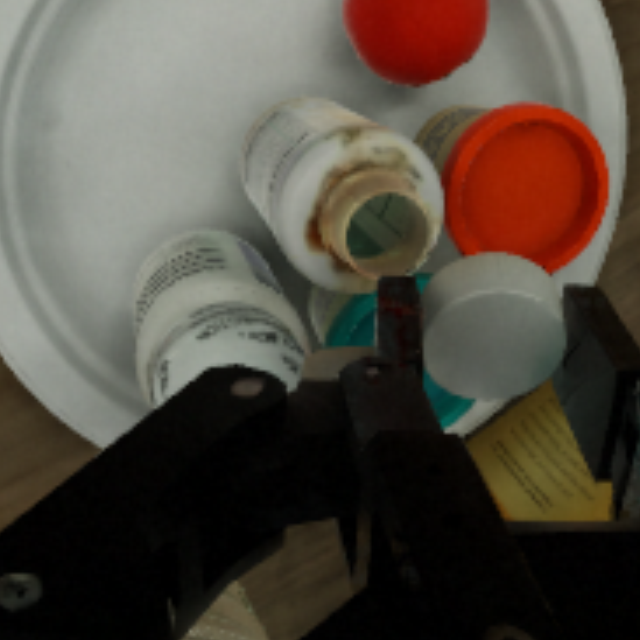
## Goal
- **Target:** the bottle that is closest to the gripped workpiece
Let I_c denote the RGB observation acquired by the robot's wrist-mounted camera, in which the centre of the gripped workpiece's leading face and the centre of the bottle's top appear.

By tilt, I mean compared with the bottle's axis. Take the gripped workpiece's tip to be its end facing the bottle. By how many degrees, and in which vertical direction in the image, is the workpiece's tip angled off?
18° up
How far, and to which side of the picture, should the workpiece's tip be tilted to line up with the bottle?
15° to the left
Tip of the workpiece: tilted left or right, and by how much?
Right by 15°
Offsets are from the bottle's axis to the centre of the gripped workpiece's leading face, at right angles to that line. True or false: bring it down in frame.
False
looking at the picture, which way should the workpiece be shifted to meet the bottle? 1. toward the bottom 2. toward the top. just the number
2
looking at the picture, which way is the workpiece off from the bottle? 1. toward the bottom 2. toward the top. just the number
1
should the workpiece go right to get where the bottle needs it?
no
